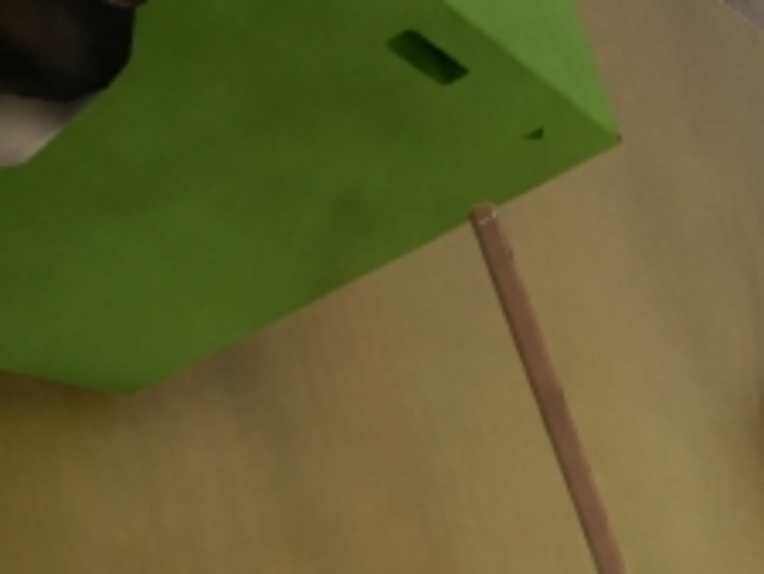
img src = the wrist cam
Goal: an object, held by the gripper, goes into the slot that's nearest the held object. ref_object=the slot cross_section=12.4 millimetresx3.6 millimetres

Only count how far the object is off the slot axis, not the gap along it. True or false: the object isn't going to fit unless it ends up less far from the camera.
True

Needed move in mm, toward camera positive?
3 mm

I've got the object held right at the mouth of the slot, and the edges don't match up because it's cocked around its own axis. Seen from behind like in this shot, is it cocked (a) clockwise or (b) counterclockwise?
a
